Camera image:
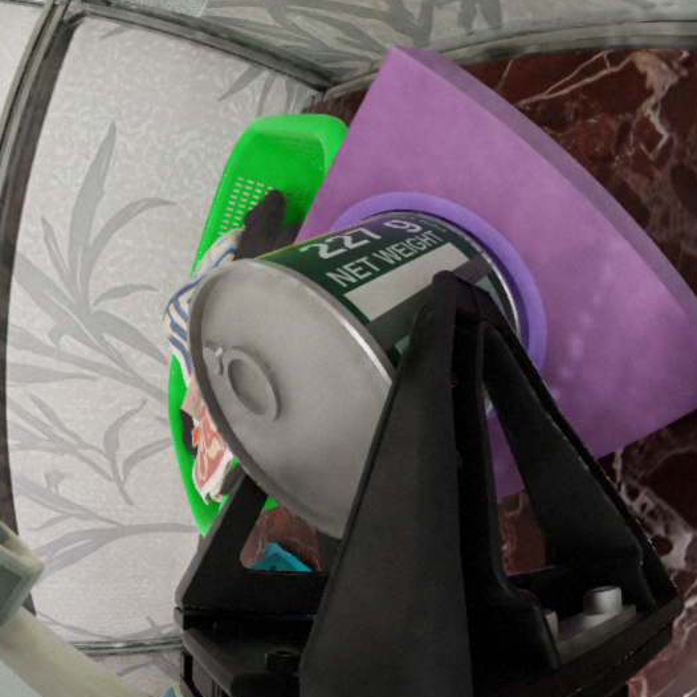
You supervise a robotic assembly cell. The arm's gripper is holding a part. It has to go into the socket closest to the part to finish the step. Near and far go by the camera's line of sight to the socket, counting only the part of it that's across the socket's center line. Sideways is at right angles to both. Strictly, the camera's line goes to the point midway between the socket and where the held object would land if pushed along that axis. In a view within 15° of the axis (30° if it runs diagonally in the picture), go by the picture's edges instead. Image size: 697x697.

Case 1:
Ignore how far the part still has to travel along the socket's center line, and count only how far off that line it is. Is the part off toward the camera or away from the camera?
toward the camera

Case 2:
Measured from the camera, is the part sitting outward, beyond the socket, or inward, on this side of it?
Inward

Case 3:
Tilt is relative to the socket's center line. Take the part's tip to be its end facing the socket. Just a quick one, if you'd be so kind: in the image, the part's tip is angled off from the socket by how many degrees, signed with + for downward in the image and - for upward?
+6°

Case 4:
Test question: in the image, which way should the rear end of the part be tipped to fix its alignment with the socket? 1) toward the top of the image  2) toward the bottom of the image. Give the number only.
2

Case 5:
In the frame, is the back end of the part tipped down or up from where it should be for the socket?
up

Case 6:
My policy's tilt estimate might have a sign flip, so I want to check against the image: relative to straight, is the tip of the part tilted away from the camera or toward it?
The tip is tilted away from the camera.

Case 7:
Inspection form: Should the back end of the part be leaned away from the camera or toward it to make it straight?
The back end should be leaned 4° away from the camera.
